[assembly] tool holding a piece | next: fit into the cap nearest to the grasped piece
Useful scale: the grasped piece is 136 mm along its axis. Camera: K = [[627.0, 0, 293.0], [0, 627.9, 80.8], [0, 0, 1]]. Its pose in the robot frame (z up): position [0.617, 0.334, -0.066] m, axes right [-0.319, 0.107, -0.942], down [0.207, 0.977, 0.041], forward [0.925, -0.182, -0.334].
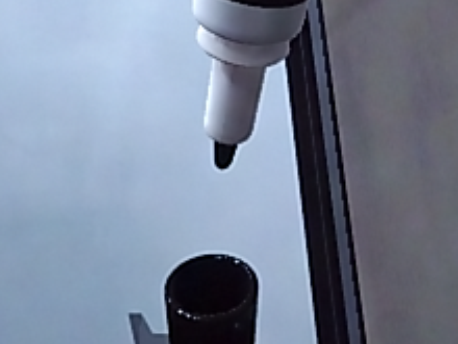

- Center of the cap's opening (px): (211, 284)
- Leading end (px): (221, 168)
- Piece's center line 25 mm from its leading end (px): (246, 27)
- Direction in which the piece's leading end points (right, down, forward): [-0.19, 0.83, 0.53]
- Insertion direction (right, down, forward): [-0.05, 0.91, 0.42]
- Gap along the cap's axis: 14.6 mm
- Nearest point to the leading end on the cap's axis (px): (211, 204)
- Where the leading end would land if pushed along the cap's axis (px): (221, 242)
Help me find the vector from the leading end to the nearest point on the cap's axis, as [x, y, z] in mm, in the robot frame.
[-7.1, 5.5, 3.5]
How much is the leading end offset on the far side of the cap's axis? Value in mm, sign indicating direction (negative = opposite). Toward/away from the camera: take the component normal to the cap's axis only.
9.5
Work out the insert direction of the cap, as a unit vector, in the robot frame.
[0.59, 0.80, -0.06]
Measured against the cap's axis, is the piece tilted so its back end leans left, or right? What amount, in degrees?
Right, 7°
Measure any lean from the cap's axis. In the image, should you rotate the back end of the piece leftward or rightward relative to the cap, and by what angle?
Leftward, 7°
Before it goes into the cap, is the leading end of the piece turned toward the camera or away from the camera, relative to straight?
away
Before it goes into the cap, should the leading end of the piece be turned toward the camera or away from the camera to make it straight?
toward
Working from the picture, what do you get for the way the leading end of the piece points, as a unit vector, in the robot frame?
[0.72, 0.69, 0.04]
